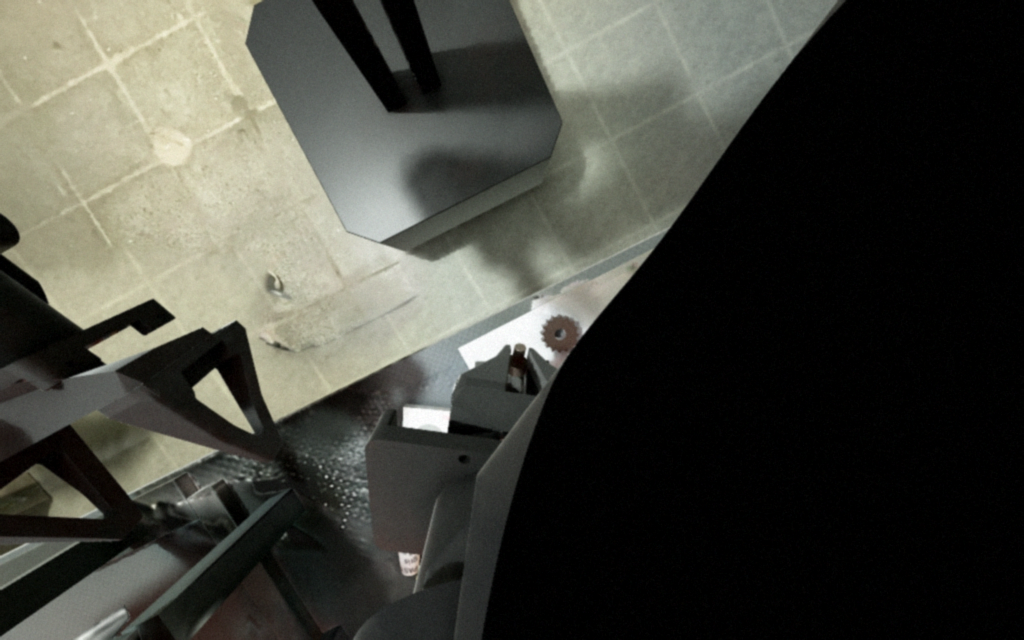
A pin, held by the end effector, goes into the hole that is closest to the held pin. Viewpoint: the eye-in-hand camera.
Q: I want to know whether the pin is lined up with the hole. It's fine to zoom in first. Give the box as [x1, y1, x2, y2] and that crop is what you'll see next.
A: [460, 350, 560, 450]
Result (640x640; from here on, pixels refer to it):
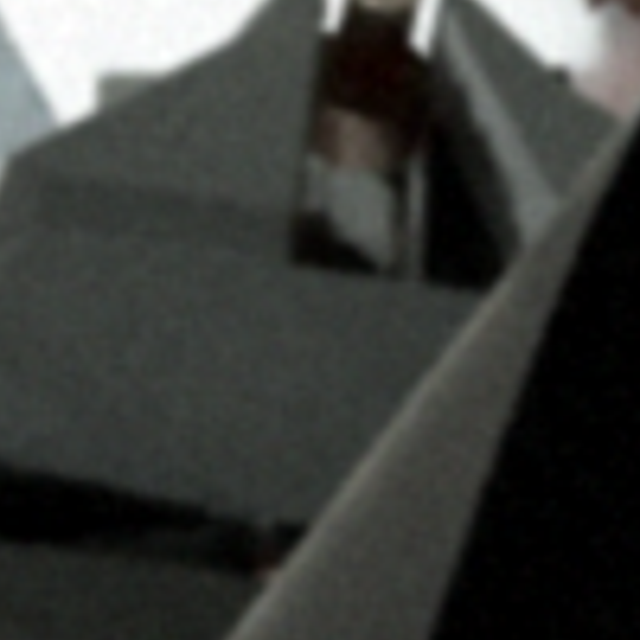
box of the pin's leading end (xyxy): [292, 77, 421, 173]
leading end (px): (356, 124)
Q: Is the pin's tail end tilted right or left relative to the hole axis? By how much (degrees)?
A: 1° right
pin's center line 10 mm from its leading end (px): (371, 53)
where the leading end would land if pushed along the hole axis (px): (334, 246)
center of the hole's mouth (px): (333, 222)
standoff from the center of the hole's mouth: 18.6 mm
